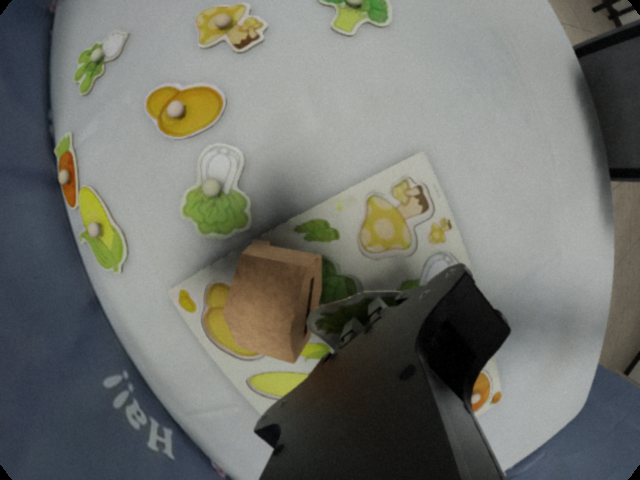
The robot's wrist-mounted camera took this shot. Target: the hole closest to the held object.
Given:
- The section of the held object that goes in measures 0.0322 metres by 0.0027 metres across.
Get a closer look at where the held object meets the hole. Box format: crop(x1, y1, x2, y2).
crop(270, 250, 410, 390)
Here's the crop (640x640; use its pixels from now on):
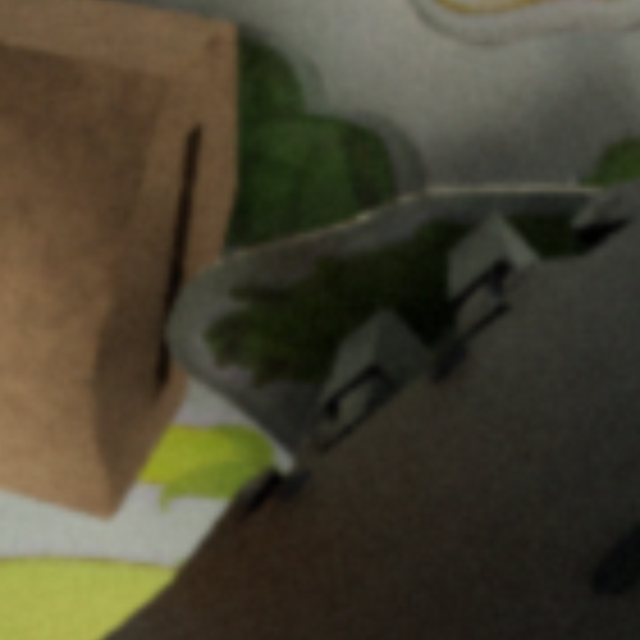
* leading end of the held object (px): (170, 318)
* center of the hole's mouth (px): (177, 267)
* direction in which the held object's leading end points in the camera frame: [-0.97, -0.14, 0.21]
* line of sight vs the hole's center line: 78 degrees

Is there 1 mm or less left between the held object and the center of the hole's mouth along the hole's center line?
yes
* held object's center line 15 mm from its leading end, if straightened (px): (289, 345)
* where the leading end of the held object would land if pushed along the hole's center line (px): (164, 317)

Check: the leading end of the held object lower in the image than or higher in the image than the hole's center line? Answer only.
lower

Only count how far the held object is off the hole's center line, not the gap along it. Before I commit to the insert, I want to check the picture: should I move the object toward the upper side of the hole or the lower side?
Move it toward the upper side in the picture.

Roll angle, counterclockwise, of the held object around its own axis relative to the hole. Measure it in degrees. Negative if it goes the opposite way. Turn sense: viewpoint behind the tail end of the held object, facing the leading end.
-7

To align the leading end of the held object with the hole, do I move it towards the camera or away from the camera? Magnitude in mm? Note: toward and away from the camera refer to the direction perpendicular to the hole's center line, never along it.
Hard to tell from this view: probably between 2 mm towards and 10 mm away. A closer look or another angle would help.
